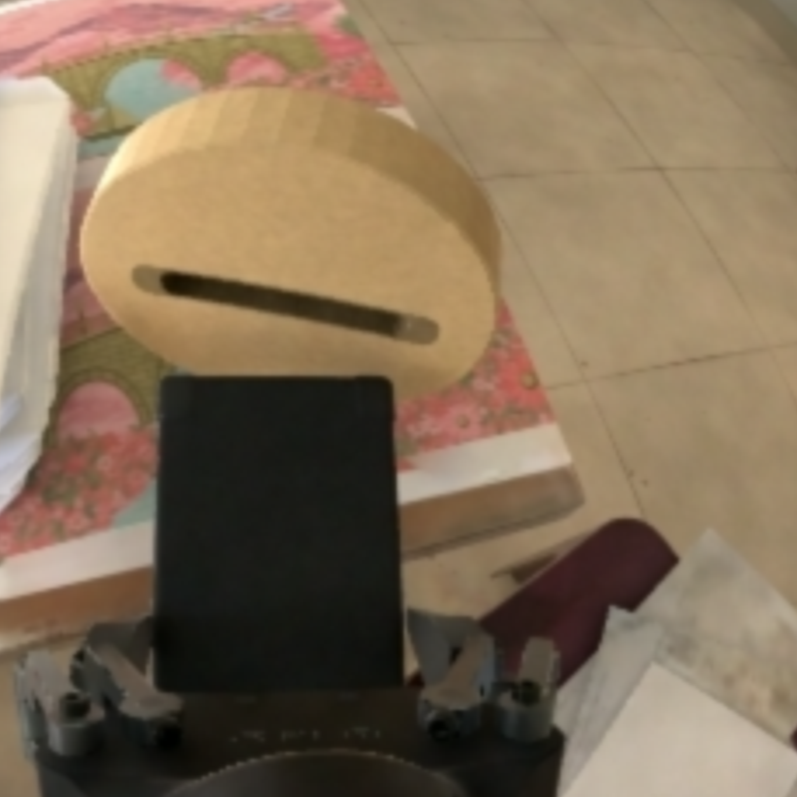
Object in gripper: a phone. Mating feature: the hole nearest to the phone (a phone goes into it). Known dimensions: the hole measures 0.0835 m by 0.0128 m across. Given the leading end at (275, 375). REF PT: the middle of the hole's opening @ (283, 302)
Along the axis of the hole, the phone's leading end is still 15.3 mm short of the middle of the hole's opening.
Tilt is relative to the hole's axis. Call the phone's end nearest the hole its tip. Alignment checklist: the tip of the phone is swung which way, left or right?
left

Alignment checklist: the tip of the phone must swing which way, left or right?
right

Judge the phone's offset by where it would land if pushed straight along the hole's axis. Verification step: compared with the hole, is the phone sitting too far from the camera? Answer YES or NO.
YES

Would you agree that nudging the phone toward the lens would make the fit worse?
No

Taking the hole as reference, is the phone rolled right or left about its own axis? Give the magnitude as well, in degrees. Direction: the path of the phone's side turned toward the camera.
right, 1°
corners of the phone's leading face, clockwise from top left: (160, 371), (390, 372), (386, 382), (163, 381)
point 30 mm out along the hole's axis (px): (263, 378)
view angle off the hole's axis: 55°
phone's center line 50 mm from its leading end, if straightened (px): (243, 508)
